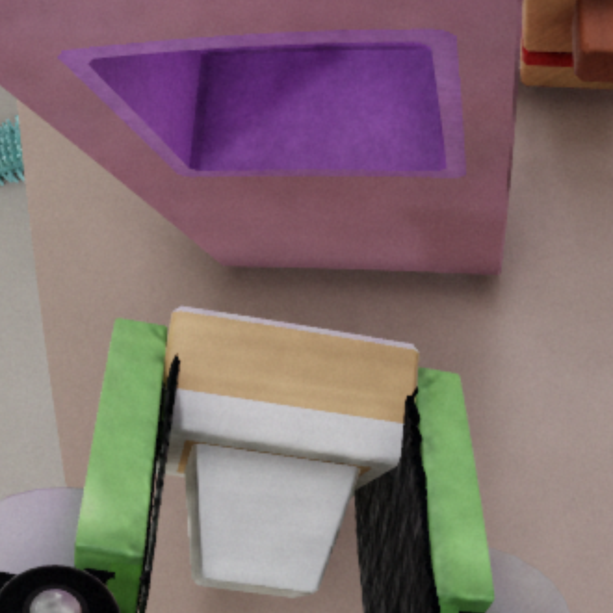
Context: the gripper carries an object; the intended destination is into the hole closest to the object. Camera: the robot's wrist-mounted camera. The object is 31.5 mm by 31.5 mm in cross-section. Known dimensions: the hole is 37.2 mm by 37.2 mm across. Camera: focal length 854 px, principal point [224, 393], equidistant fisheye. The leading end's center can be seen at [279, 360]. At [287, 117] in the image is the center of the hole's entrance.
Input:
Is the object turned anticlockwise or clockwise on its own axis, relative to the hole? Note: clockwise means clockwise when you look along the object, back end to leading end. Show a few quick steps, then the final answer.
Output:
Across its leading end, its midline runs from [168, 342] to [388, 377]
Matched to the hole, that would run from [174, 355] to [392, 364]
So it's rolled about 21° clockwise
Final answer: Clockwise

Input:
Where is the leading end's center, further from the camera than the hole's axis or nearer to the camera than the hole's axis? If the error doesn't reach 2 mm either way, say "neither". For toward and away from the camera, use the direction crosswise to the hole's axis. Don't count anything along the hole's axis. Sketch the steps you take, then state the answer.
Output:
Leading end at [279, 360], hole at [287, 117]
Gap along the axis ≈ 27.2 mm
Pushed straight in, it lands at [293, 175]
Its miss has a component of 57.2 px further from the camera
Scale that way ≈ 2.67 px/mm
Offset = 57.2 / 2.67 = 21.4 mm
Final answer: Further

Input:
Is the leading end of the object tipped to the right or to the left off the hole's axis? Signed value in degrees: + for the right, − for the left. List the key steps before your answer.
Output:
Leading end at [279, 360]
30 mm back along its center line: [253, 574]
If it were straight, that would be at [261, 574]
The difference has a component of 8.4 px to the left
At about 7.38 px/mm, that's 8.4 / 7.38 = 1.1 mm
Its back end leans asin(1.1 / 30) = 2° that way, so its leading end points to the right
Final answer: 2

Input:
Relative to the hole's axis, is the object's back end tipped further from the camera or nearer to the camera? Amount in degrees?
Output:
Nearer, 11°

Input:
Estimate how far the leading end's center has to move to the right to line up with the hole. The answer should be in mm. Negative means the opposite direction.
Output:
-1.4

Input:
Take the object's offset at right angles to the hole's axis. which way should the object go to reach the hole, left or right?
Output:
left

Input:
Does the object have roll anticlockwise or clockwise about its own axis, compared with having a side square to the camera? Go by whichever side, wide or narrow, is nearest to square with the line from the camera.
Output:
Clockwise

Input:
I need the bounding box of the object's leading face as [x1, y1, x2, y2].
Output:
[164, 301, 422, 404]

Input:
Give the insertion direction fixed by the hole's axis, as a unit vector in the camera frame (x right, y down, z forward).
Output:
[0.09, -0.99, 0.08]

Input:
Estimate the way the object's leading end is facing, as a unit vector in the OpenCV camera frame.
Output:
[0.13, -0.95, 0.27]
